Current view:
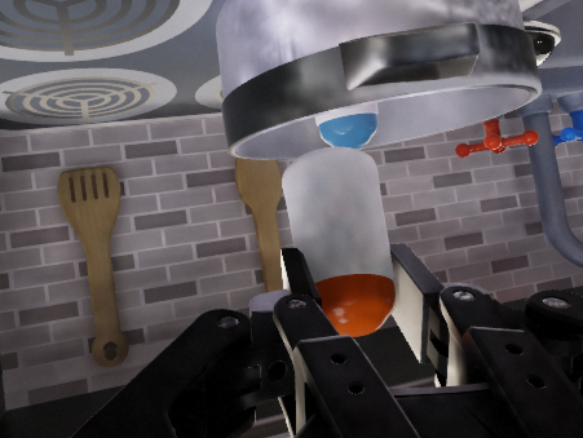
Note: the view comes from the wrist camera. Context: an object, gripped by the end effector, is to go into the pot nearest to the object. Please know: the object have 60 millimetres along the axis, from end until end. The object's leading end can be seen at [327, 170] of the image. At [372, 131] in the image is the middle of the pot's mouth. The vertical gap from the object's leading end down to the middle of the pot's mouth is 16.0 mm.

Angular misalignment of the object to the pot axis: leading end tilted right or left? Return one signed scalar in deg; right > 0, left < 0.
-2

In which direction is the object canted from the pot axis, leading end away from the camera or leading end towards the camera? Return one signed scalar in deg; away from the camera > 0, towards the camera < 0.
+27

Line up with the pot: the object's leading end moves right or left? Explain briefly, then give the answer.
Leading end at [327, 170], pot at [372, 131]
Gap along the axis ≈ 16.0 mm
Pushed straight in, it lands at [320, 128]
Its miss has a component of 49.6 px left
Scale that way ≈ 2.6 px/mm
Offset = 49.6 / 2.6 = 19.1 mm
Answer: right

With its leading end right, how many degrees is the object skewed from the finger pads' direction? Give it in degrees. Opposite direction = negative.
0
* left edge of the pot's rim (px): [240, 155]
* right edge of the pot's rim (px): [522, 103]
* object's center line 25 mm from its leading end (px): [338, 231]
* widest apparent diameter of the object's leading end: 91 px
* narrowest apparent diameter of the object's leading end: 47 px
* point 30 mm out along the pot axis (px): [383, 201]
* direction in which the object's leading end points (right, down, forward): [-0.04, -0.86, 0.51]
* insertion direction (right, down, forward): [-0.15, -0.99, 0.07]
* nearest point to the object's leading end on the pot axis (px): [378, 168]
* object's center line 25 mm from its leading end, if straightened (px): [338, 237]
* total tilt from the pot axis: 27°
